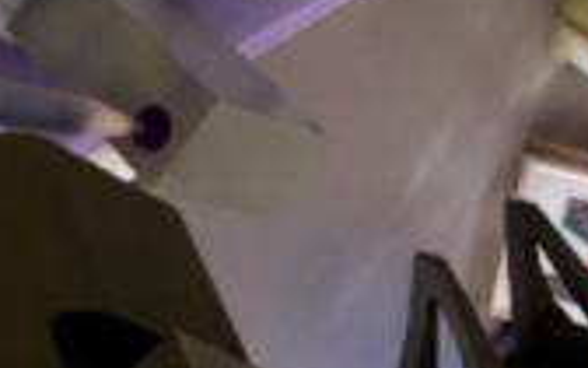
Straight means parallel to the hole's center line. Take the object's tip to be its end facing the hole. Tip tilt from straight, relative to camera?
7° away from the camera.
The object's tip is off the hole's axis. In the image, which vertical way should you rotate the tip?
Down
